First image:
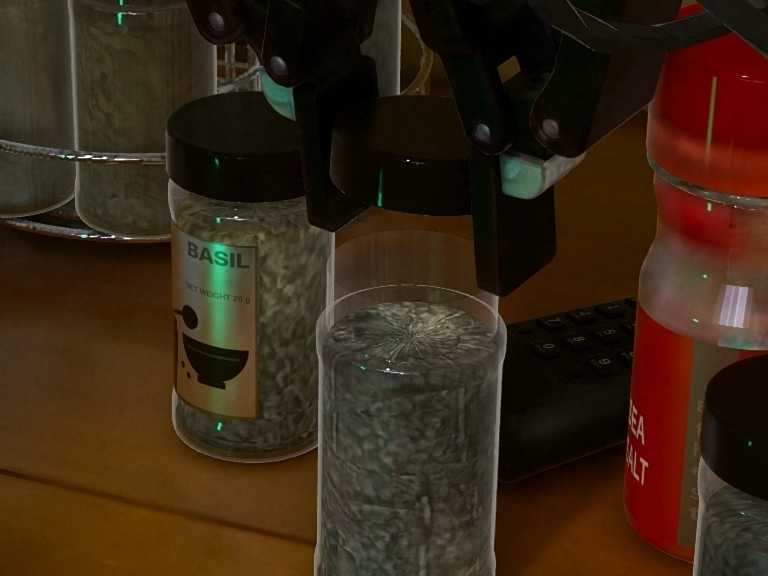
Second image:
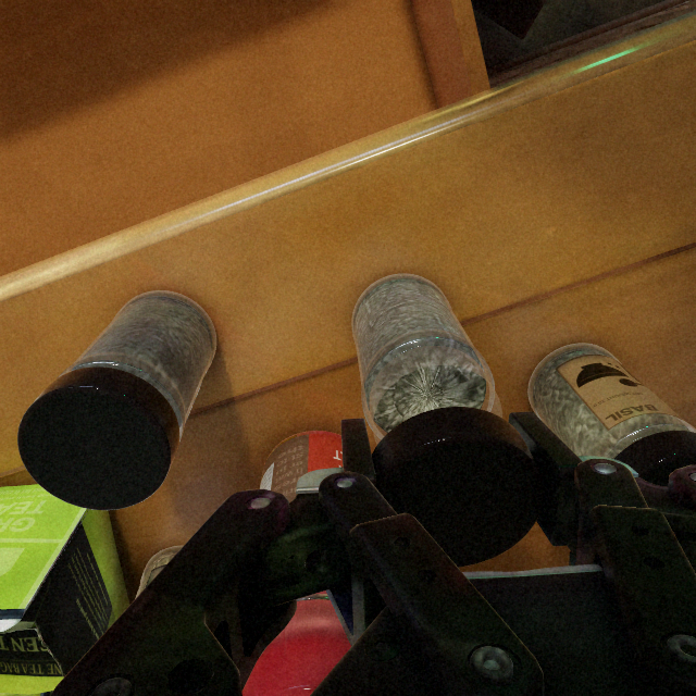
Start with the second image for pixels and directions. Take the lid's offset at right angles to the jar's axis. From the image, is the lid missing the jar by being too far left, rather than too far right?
Yes

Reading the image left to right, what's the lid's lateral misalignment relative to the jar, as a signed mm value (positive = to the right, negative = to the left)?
-2.2 mm

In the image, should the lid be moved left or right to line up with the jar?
Right

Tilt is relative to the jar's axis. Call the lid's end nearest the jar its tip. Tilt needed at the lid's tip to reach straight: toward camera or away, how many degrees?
Away, 4°

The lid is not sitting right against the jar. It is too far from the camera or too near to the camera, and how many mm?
Too far from the camera, by 2.5 mm.
